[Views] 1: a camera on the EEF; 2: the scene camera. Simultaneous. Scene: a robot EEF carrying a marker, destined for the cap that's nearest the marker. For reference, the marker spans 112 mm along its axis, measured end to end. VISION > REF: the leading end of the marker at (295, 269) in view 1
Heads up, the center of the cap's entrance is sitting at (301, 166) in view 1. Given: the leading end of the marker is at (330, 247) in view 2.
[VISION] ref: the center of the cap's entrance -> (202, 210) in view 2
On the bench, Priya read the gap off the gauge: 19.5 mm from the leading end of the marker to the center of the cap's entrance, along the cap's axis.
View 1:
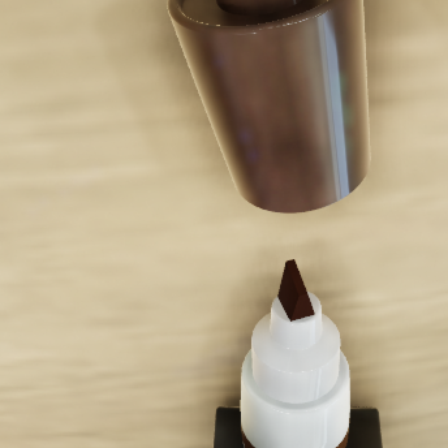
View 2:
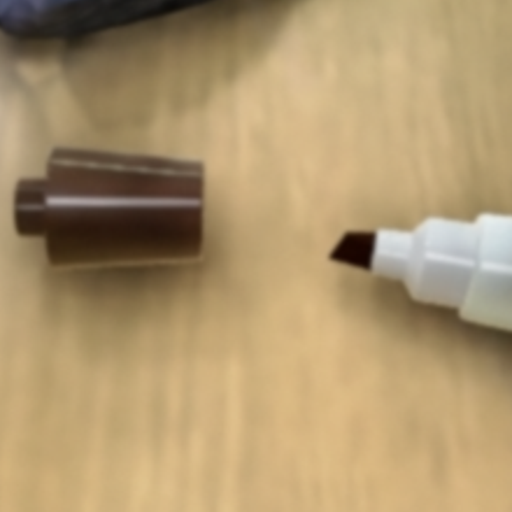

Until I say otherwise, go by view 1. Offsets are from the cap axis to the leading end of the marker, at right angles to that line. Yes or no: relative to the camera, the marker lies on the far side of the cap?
Yes
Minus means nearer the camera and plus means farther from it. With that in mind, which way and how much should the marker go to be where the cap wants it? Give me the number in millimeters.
-3.8 mm
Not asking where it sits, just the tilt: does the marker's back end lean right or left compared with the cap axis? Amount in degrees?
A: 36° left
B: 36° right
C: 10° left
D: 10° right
C
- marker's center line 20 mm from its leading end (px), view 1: (294, 364)
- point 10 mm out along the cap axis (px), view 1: (315, 231)
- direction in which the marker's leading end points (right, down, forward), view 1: [0.04, -0.85, -0.53]
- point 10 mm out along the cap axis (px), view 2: (268, 211)
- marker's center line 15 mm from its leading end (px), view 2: (431, 263)
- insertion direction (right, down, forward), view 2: [-1.00, -0.03, 0.09]
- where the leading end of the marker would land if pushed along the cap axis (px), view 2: (201, 244)
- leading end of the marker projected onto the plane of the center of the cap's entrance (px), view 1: (266, 153)
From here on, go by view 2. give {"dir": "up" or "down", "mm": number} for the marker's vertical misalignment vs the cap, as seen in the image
{"dir": "down", "mm": 5.2}
